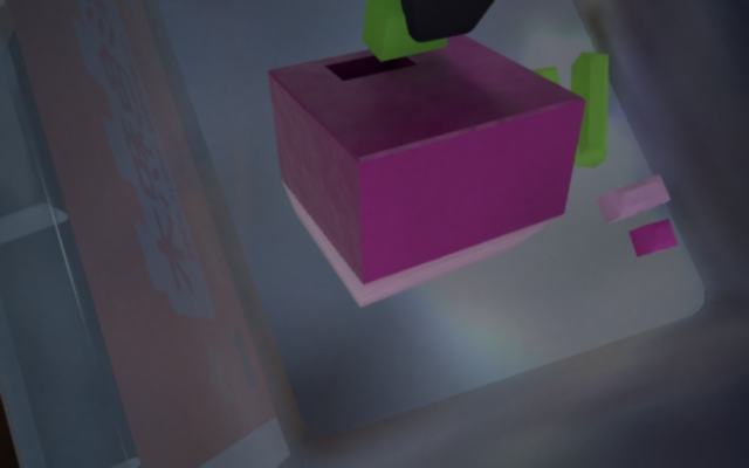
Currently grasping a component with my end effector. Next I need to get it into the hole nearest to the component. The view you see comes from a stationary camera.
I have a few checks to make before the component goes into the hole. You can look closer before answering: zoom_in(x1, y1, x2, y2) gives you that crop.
zoom_in(280, 0, 530, 250)
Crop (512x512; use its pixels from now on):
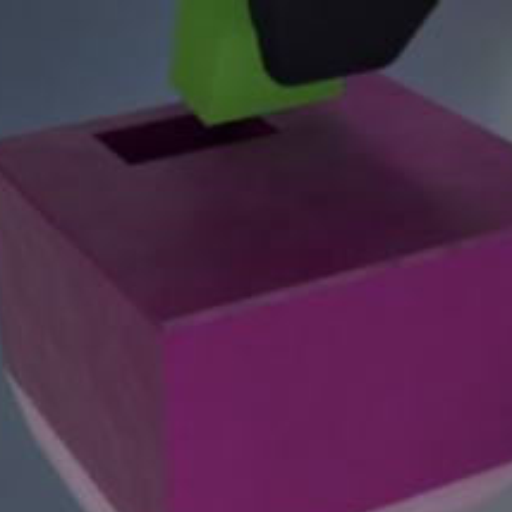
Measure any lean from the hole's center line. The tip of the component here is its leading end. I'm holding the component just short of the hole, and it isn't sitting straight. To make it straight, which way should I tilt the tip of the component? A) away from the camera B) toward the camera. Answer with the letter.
B
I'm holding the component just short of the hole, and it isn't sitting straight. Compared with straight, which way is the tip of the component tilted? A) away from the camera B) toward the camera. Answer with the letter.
A
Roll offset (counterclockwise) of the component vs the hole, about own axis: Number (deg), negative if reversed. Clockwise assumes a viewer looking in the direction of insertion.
3
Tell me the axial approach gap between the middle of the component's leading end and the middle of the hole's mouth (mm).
4.0 mm
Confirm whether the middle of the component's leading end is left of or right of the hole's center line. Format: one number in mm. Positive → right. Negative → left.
7.1
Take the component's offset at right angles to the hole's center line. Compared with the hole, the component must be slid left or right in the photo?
Left
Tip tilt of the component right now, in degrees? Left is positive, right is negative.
+8°
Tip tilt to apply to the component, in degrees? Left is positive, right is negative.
-8°
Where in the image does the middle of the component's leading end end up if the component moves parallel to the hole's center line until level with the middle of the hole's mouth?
(254, 127)
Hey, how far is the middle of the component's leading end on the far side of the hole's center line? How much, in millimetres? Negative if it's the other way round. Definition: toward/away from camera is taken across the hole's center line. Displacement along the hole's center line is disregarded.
1.5
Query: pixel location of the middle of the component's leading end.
(254, 90)
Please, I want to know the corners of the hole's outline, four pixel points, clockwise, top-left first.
(91, 134), (238, 103), (282, 132), (129, 166)
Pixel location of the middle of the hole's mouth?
(186, 133)
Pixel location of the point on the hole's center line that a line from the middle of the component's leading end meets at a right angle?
(186, 96)
